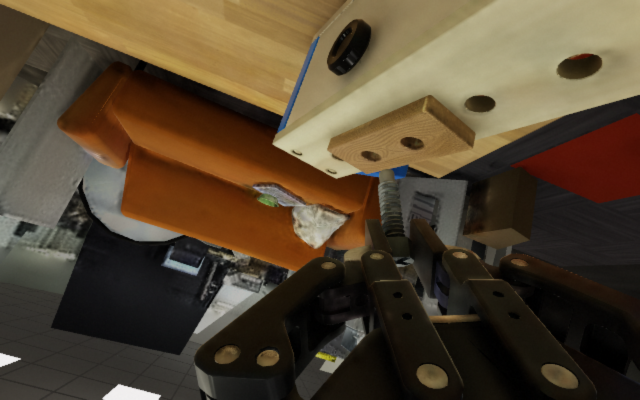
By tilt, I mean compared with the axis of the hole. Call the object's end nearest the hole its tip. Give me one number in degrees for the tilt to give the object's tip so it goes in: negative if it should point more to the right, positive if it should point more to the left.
-18°

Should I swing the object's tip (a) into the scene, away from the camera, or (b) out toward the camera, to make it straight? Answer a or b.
b

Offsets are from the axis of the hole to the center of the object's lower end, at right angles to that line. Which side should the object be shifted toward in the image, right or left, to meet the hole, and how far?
Right, 9.9 mm

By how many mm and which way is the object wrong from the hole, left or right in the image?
9.9 mm left

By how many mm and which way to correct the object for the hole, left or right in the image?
9.9 mm right
